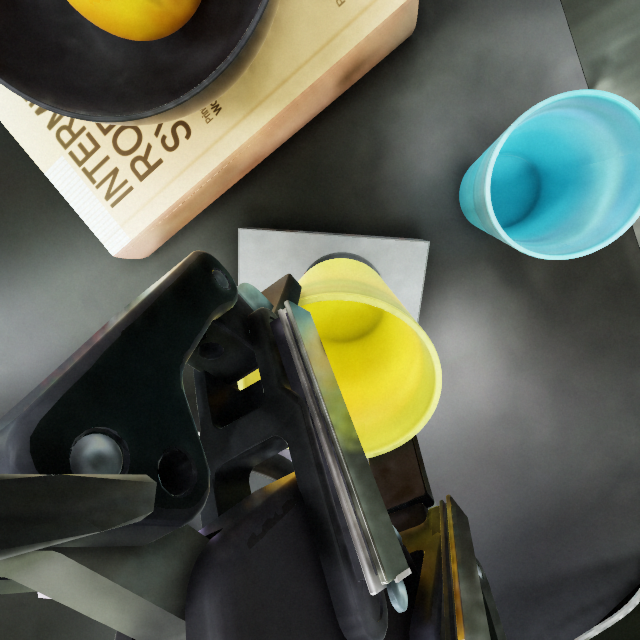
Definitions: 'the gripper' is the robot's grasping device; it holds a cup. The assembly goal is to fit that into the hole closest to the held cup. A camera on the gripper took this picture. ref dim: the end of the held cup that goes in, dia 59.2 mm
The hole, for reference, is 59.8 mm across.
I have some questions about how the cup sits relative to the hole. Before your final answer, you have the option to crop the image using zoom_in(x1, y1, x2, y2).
zoom_in(220, 200, 430, 410)
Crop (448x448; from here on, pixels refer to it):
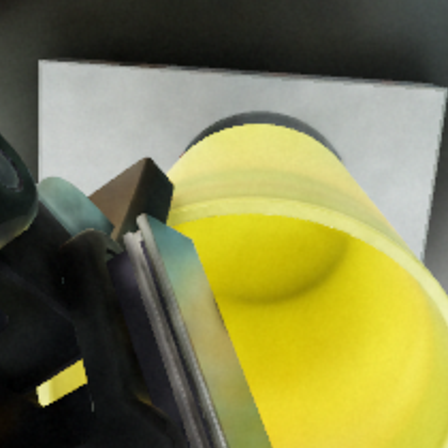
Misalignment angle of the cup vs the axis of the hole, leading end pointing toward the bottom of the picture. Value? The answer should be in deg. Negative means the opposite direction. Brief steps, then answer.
Leading end at x=258, y=217
50 mm back along its center line: x=256, y=303
If it were straight, that would be at x=253, y=268
The difference has a component of 36.3 px toward the bottom of the picture
At about 4.3 px/mm, that's 36.3 / 4.3 = 8.4 mm
Its tail end leans asin(8.4 / 50) = 10° that way, so its leading end points toward the top of the picture
Final answer: -10
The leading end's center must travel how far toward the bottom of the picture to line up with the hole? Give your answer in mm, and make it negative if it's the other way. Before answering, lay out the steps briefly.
Leading end at x=258, y=217, hole at x=259, y=202
Gap along the axis ≈ 35.9 mm
Pushed straight in, it lands at x=260, y=193
Its miss has a component of 9.3 px toward the top of the picture
Scale that way ≈ 3.01 px/mm
Offset = 9.3 / 3.01 = 3.1 mm
Final answer: 3.1
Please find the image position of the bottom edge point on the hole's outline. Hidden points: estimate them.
x=257, y=289
